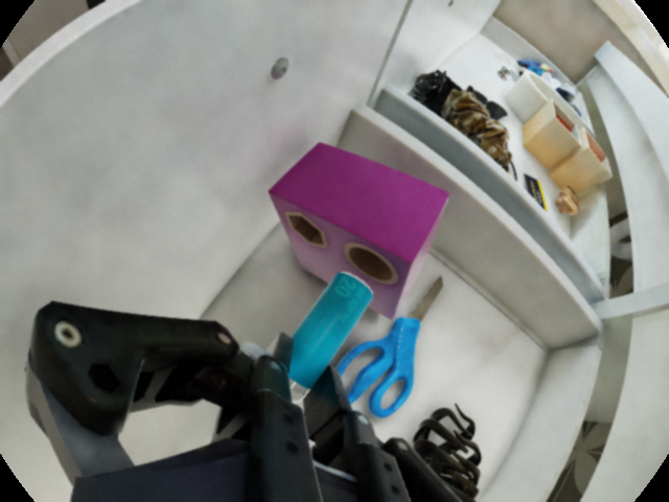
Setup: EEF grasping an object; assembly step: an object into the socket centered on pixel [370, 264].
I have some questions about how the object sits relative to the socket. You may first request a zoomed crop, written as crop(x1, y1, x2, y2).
crop(240, 190, 430, 380)
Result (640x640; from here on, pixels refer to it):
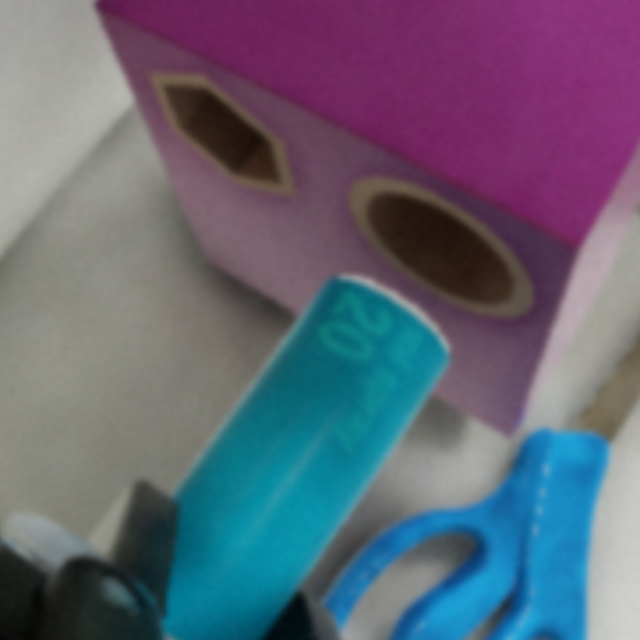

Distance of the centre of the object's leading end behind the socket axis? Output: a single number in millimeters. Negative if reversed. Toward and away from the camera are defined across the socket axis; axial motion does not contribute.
15.7

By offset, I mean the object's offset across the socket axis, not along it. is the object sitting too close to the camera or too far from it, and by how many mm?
too far from the camera, 15.7 mm

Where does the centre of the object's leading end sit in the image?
(393, 313)

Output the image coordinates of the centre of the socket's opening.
(438, 251)

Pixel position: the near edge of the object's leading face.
(406, 294)

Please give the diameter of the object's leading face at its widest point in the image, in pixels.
138 px

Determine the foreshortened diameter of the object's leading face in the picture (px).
42 px

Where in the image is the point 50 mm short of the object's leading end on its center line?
(208, 577)

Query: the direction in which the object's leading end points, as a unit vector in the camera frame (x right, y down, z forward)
[0.56, -0.75, 0.35]

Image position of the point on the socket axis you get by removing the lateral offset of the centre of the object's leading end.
(415, 286)

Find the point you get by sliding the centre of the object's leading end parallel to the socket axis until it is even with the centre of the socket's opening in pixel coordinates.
(415, 281)
